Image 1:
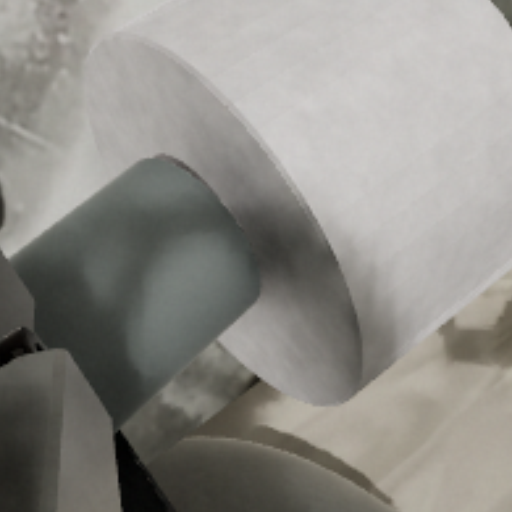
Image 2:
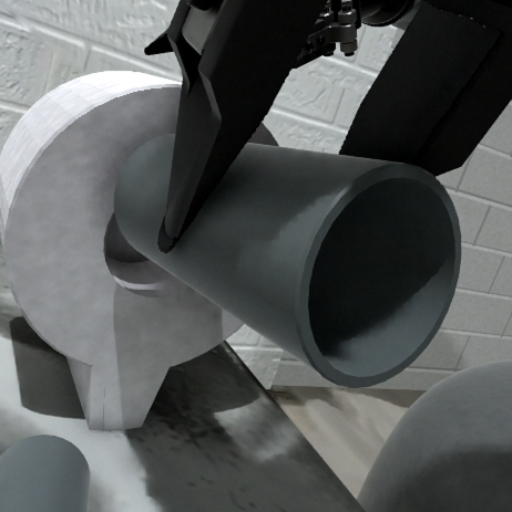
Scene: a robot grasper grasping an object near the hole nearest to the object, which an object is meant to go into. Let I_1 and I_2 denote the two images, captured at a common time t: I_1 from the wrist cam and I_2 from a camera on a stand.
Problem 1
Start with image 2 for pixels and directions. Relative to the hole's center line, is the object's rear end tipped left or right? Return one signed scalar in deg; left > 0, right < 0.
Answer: -5
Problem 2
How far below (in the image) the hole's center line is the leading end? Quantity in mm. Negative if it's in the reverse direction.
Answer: -14.4
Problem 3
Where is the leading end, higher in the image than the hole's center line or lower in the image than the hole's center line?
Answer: Higher
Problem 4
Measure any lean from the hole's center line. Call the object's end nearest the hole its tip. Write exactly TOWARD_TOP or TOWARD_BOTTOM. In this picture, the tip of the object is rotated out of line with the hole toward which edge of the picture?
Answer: TOWARD_BOTTOM
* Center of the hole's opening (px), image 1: (201, 231)
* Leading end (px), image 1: (192, 234)
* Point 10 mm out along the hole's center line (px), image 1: (161, 257)
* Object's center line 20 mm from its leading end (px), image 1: (109, 303)
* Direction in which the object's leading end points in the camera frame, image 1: [0.73, -0.58, 0.37]
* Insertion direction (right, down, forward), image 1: [0.81, -0.53, 0.26]
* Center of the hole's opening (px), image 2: (166, 239)
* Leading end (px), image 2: (174, 197)
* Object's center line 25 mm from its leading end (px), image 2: (225, 217)
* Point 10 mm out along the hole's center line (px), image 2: (179, 253)
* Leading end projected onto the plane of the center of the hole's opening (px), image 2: (164, 190)
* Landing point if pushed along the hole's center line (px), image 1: (222, 214)
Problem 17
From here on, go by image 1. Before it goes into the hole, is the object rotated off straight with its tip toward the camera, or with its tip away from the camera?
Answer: It's rotated with its tip away from the camera.
